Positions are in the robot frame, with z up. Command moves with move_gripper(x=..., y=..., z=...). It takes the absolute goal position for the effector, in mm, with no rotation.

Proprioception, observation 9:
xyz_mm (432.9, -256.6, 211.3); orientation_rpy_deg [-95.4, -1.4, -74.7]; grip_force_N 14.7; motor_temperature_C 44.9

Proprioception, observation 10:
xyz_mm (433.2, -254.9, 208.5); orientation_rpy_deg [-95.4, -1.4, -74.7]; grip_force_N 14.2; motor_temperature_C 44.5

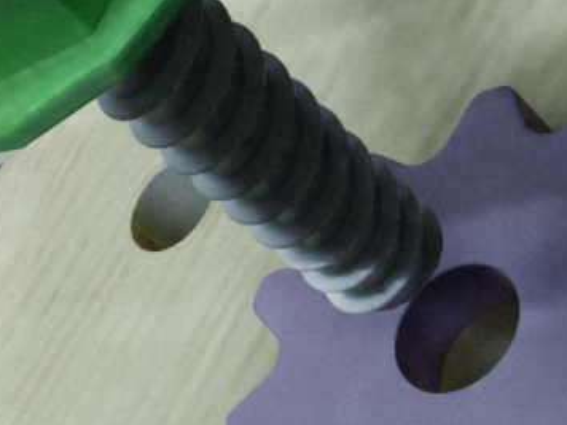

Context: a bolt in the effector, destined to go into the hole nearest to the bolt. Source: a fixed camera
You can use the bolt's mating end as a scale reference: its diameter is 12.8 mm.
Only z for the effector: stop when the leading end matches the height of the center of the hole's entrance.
move_gripper(x=433.2, y=-254.9, z=197.6)
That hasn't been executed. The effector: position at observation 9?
(432.9, -256.6, 211.3)
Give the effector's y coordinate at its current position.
-254.9
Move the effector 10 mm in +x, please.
move_gripper(x=443.2, y=-254.9, z=208.5)
